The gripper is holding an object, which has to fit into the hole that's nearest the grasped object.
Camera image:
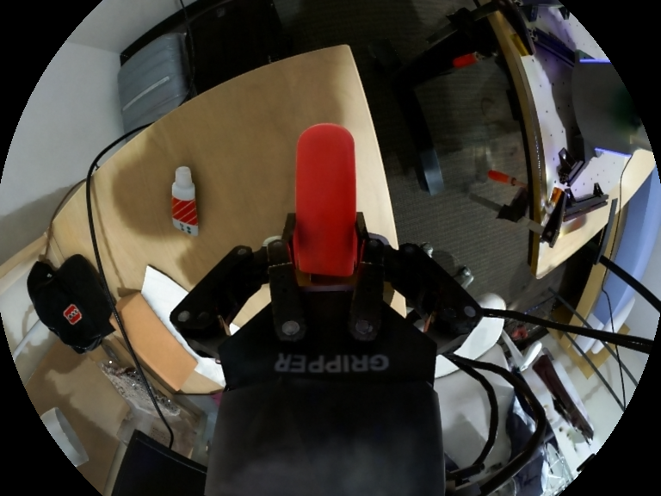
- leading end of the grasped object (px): (326, 265)
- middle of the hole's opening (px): (338, 271)
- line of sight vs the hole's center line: 44 deg
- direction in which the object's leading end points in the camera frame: [0.00, 0.80, 0.60]
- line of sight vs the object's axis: 49 deg
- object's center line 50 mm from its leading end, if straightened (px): (326, 211)
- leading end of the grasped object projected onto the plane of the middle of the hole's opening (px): (326, 270)

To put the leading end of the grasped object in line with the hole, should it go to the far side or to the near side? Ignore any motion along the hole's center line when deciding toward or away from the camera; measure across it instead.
near side

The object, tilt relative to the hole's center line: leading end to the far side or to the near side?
near side

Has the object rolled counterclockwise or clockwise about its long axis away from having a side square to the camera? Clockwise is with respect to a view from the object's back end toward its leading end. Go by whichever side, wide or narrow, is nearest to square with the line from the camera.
clockwise

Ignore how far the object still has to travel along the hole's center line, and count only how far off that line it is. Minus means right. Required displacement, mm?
-9 mm

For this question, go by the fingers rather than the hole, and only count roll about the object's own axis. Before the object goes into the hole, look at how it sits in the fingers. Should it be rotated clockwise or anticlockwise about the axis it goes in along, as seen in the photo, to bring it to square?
It should be rotated anticlockwise.

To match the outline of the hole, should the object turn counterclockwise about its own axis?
yes
